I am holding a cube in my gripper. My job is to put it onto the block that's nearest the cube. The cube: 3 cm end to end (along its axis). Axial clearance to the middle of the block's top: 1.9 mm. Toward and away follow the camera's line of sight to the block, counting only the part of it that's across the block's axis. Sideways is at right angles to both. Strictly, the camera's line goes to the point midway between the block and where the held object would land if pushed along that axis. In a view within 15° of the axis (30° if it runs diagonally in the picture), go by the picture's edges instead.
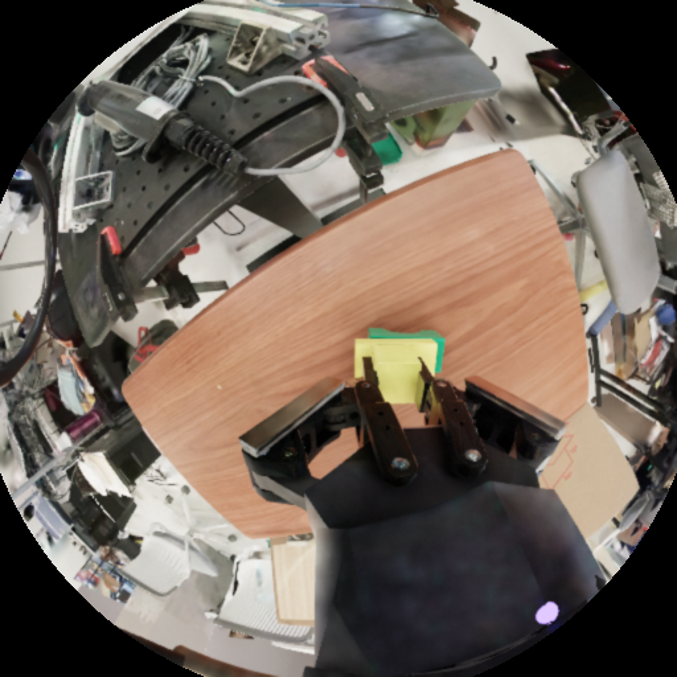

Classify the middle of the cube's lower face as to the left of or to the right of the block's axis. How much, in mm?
5.0 mm left

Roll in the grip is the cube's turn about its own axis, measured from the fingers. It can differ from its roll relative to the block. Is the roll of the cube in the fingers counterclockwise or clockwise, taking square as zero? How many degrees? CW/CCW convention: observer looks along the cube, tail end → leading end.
0 deg

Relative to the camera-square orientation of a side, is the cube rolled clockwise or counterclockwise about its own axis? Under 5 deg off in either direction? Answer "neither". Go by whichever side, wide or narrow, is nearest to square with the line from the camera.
clockwise
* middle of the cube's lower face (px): (389, 363)
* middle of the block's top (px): (396, 362)
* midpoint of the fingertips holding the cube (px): (390, 369)
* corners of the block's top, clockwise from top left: (354, 343), (438, 343), (434, 380), (354, 381)
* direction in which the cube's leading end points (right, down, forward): [0.05, -0.33, 0.94]
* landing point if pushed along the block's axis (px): (389, 362)
